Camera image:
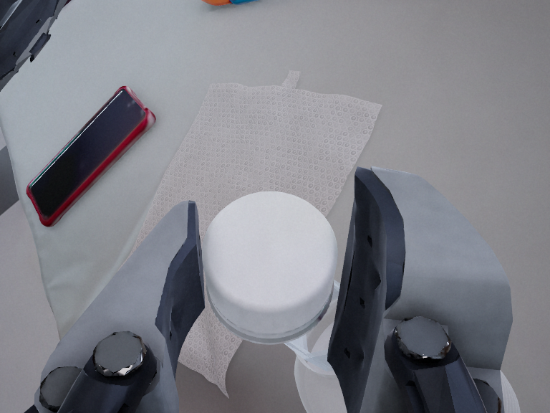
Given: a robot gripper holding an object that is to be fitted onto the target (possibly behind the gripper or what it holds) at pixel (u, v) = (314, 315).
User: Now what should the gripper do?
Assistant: Tilt the object's tail end 26 degrees left, pivoting on its leading end. Then guide it straight on.
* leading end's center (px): [270, 282]
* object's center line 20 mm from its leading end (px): [269, 247]
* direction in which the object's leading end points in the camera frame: [0.00, 0.51, 0.86]
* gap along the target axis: 30.2 mm
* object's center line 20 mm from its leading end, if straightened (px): [230, 253]
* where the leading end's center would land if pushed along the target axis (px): [315, 315]
